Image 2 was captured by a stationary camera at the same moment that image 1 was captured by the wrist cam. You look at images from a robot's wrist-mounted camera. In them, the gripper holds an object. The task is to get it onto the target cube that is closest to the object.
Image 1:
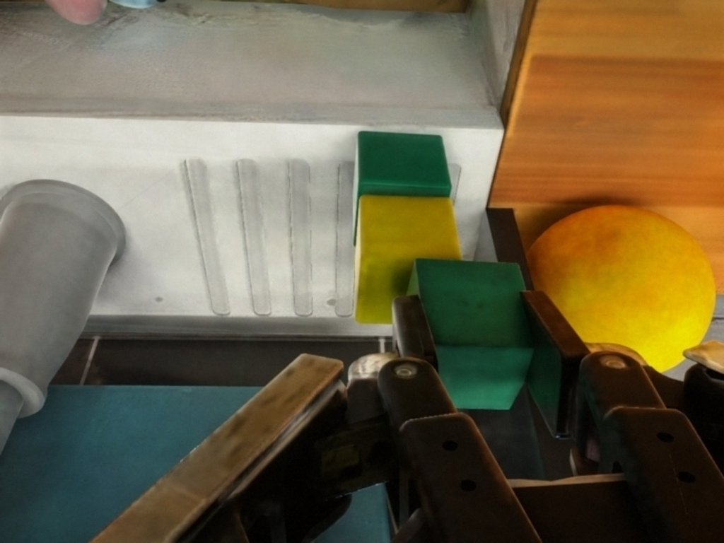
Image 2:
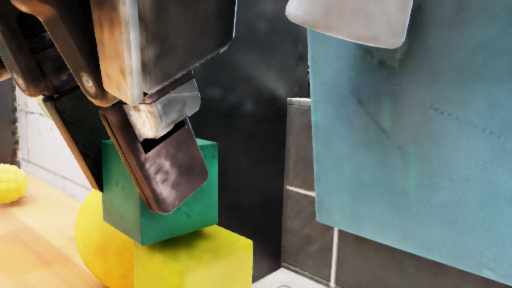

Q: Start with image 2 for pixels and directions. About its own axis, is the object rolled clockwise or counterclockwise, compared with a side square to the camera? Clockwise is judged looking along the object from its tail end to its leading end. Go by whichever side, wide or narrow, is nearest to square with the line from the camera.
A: Counterclockwise
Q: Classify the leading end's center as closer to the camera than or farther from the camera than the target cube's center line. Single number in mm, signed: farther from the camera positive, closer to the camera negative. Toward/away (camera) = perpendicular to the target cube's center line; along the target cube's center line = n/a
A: 9
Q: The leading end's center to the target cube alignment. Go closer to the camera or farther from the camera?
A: Closer
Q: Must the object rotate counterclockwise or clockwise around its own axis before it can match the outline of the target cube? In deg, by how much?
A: Counterclockwise, 3°
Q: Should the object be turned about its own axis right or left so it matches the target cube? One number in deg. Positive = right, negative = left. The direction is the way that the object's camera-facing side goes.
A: 3
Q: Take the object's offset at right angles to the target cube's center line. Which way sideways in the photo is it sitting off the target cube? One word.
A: left
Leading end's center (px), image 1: (455, 294)
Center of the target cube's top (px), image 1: (406, 296)
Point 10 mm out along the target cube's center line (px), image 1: (408, 322)
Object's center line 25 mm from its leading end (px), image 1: (469, 365)
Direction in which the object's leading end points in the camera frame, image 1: [-0.04, -0.73, 0.68]
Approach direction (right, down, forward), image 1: [-0.02, -0.73, 0.68]
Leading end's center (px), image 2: (160, 222)
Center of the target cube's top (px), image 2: (194, 238)
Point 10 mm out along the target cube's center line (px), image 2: (194, 210)
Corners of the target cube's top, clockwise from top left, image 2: (132, 237), (201, 216), (255, 239), (184, 267)
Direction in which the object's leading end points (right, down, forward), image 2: [-0.02, 0.99, 0.17]
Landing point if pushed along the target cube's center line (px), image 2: (160, 230)
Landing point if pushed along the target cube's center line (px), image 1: (454, 287)
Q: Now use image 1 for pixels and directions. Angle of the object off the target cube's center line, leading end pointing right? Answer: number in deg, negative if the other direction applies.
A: -1
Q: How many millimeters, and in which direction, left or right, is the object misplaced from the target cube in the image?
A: 14 mm, right
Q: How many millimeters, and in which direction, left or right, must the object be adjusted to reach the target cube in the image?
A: 14 mm, left
